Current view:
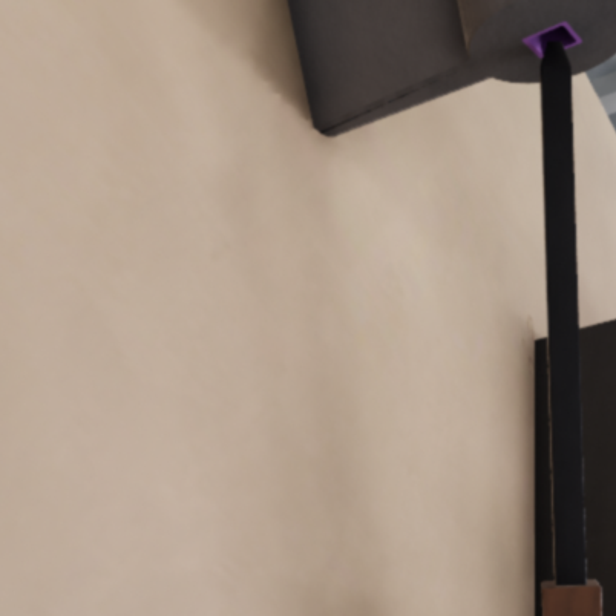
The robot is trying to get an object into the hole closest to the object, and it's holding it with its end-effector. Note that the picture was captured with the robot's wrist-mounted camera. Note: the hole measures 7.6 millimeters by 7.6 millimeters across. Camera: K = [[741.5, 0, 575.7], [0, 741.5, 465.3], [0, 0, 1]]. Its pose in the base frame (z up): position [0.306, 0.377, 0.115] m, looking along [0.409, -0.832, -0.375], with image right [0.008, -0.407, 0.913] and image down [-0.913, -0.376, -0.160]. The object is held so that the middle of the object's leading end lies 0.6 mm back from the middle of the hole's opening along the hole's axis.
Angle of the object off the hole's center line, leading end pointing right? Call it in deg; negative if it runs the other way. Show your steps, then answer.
Leading end at (554, 44)
50 mm back along its center line: (561, 295)
If it were straight, that would be at (602, 295)
The difference has a component of 39.1 px left
At about 5.06 px/mm, that's 39.1 / 5.06 = 7.7 mm
Its back end leans asin(7.7 / 50) = 9° that way, so its leading end points right
=> 9
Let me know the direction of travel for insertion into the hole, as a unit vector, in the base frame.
[0.88, 0.48, 0.00]
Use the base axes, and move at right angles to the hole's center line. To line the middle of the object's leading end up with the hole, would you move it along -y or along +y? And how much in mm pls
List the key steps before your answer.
Move right ≈ -0.2 mm, along [0.15, -0.27, 0.95]
Move to the far side ≈ -0.3 mm, along [0.46, -0.83, -0.30]
y: -0.2 × -0.27 + -0.3 × -0.83 = 0.3 mm
=> 0.3 mm +y
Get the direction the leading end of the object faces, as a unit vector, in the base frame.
[0.92, 0.36, 0.12]
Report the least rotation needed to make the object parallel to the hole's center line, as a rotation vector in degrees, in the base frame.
[-3, 6, 7]
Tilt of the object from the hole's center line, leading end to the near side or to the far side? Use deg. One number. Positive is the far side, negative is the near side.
5
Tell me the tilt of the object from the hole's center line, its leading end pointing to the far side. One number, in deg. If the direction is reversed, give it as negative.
5
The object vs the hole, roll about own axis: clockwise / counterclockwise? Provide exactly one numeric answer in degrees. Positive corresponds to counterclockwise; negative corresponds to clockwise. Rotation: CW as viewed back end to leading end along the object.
-25
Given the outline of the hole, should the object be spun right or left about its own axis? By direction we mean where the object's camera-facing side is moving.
Left
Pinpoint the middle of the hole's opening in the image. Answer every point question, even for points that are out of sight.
(552, 40)
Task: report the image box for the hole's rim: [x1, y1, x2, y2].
[527, 25, 577, 55]
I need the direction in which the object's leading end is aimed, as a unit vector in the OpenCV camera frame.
[-0.03, -1.00, 0.03]
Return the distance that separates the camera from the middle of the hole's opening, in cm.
16.8 cm
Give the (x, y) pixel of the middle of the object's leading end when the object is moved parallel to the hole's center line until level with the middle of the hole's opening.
(553, 41)
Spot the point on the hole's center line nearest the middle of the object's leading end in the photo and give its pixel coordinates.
(553, 43)
